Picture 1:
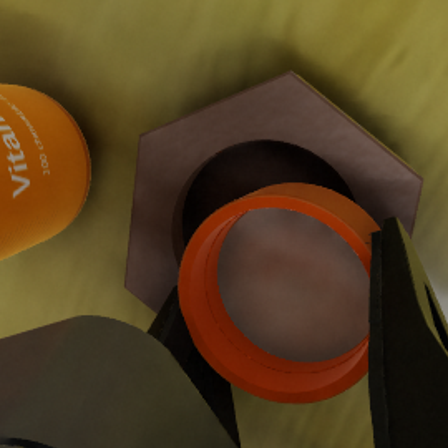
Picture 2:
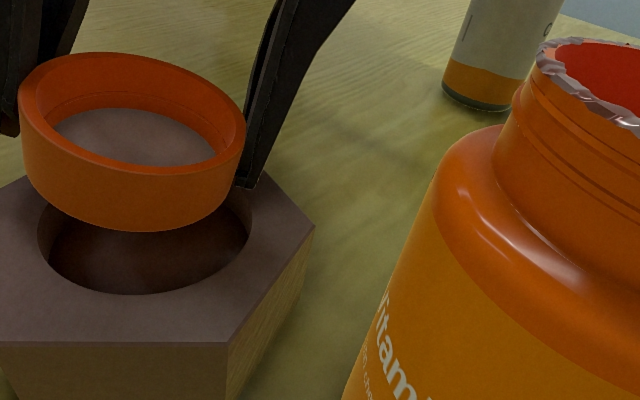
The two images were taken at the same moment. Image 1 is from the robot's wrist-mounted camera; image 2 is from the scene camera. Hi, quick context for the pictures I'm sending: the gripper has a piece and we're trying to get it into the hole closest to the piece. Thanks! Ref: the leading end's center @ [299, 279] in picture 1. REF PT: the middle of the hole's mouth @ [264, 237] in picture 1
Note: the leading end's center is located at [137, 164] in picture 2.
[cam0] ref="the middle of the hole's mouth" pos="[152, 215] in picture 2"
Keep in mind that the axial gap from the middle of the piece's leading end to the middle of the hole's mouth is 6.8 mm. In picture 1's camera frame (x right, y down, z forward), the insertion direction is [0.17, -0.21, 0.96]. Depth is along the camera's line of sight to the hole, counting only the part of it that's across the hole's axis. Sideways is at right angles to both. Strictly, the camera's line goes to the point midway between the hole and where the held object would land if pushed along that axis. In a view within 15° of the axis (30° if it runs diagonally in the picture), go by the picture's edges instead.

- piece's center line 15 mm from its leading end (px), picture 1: [281, 298]
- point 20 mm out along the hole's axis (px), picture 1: [253, 254]
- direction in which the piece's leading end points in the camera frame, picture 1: [0.37, -0.24, 0.90]
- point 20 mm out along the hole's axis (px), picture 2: [146, 149]
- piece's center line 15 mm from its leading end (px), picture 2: [143, 118]
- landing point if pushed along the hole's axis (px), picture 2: [139, 184]
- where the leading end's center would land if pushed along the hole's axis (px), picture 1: [301, 272]
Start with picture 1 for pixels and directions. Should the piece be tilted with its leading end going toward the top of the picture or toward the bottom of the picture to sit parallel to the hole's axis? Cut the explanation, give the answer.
down
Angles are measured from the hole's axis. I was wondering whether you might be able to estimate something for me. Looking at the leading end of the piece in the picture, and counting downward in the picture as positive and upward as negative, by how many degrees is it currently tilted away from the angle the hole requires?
-2°
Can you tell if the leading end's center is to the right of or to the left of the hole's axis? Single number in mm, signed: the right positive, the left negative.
+9.8
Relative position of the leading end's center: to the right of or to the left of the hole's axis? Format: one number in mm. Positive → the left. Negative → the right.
-9.8
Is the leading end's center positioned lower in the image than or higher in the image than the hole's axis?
lower
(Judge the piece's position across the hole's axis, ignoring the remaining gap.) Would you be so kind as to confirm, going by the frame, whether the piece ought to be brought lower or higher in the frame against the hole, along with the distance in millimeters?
Higher, 9.1 mm
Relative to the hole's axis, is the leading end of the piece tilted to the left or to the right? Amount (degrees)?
right, 12°
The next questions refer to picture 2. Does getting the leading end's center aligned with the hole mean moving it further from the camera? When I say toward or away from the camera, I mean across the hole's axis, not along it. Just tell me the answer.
no
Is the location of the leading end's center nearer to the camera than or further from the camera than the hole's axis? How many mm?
further, 13.2 mm
